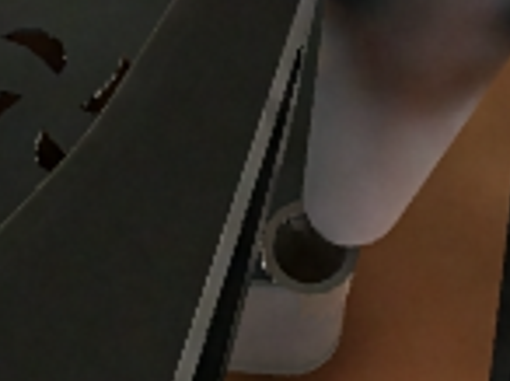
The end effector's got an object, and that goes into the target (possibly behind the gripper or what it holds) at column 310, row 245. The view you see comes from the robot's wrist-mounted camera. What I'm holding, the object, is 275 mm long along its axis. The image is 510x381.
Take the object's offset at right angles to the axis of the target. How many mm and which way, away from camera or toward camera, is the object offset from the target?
7 mm away from the camera.
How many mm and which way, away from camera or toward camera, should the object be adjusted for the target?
7 mm toward the camera.
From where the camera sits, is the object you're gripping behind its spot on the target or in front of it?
Behind
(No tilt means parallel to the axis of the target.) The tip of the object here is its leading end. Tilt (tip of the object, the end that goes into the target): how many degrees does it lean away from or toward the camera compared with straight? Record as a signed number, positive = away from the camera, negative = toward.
10.7°
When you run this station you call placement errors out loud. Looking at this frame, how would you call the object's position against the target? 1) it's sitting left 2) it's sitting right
2
